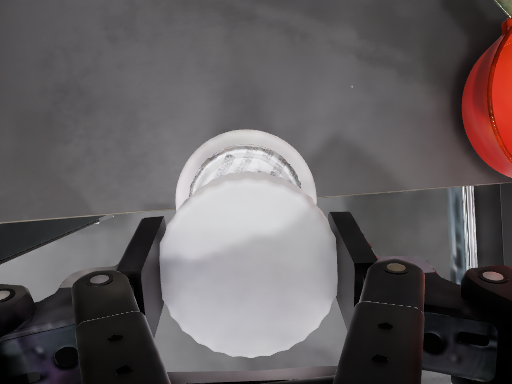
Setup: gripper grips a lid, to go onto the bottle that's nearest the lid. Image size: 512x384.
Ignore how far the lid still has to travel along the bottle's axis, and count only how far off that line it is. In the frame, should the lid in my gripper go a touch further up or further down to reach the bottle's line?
up
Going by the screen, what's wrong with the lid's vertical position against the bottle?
It's low
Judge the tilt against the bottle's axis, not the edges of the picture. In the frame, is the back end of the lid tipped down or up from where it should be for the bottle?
down
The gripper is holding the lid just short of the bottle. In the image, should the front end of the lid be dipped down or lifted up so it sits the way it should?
down
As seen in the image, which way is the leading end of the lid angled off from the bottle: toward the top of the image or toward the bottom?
top
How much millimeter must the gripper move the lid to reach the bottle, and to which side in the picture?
0.9 mm to the left
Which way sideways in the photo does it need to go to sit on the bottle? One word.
left
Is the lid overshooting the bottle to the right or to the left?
right
